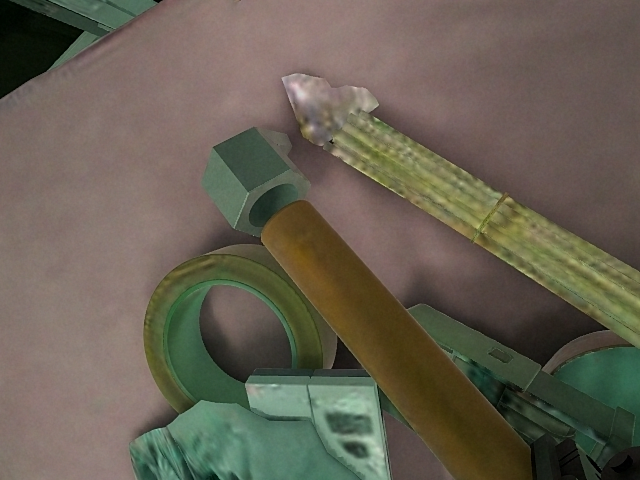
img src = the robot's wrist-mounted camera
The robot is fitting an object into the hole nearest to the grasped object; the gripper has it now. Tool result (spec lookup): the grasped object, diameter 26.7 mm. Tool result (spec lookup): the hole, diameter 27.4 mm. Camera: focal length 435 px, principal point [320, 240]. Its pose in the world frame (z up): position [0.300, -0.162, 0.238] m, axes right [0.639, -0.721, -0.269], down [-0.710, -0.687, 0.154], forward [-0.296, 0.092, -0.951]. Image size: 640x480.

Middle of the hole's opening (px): [274, 206]
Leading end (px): [284, 220]
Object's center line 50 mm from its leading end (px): [360, 309]
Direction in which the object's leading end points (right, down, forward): [-0.62, -0.71, 0.32]
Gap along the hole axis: 16 mm
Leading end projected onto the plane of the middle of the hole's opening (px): [264, 195]
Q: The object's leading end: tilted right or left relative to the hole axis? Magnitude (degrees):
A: Left, 1°
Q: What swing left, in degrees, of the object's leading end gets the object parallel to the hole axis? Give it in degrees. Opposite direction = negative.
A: -1
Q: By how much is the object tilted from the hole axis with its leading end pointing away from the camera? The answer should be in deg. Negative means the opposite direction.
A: -5
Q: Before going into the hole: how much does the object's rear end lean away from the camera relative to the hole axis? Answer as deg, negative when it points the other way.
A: 5
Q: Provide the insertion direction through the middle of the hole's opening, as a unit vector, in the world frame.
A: [0.01, 0.94, -0.33]
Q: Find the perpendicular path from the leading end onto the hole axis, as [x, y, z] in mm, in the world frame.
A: [-3.9, -3.7, -10.5]
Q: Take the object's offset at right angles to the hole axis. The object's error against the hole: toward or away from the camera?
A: Toward
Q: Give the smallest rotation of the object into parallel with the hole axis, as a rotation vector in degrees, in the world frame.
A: [-5, 0, 0]
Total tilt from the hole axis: 5°
